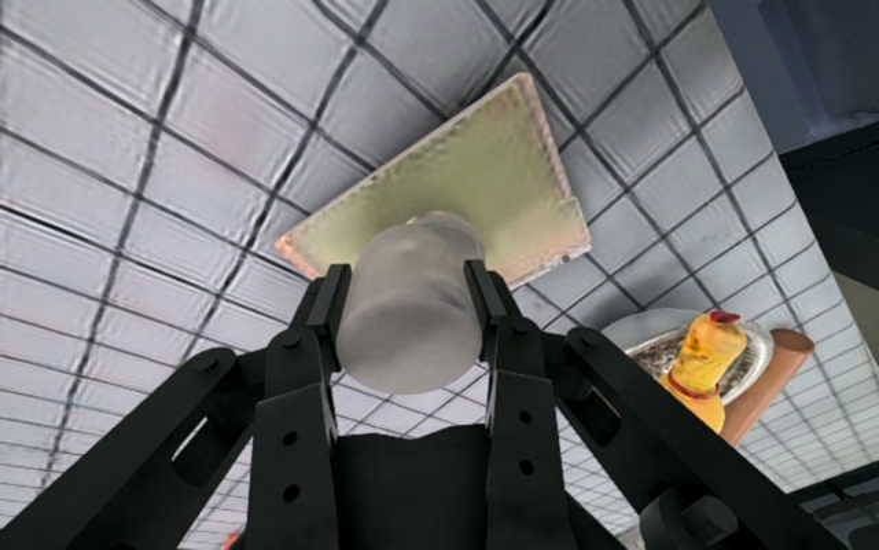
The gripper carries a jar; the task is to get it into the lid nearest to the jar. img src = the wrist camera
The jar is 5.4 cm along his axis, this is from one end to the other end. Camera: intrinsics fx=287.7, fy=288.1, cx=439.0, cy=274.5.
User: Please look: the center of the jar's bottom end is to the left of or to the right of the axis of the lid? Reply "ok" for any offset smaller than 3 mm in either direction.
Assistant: Left
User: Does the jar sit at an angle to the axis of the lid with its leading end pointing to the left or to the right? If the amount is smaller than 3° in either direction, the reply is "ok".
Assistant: ok
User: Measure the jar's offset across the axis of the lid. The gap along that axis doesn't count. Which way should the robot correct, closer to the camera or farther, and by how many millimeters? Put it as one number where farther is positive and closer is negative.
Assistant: +4 mm
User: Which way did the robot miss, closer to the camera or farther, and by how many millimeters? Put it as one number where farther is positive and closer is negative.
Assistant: -4 mm
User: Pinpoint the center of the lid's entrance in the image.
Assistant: (439, 265)
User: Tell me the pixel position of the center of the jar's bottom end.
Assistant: (408, 264)
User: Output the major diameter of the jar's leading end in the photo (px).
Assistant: 89 px
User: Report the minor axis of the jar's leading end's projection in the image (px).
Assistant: 74 px
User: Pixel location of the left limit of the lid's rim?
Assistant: (396, 270)
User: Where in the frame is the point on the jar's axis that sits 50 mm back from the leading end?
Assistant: (411, 345)
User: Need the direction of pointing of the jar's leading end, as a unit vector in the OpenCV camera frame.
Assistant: [-0.10, -0.56, 0.82]
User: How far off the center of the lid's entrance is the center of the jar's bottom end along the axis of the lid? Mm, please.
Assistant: 2 mm
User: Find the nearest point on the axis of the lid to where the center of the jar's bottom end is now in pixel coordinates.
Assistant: (439, 268)
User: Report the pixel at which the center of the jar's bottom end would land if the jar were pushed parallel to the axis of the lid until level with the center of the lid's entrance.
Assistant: (408, 262)
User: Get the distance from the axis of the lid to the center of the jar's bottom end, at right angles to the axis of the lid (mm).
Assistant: 15 mm
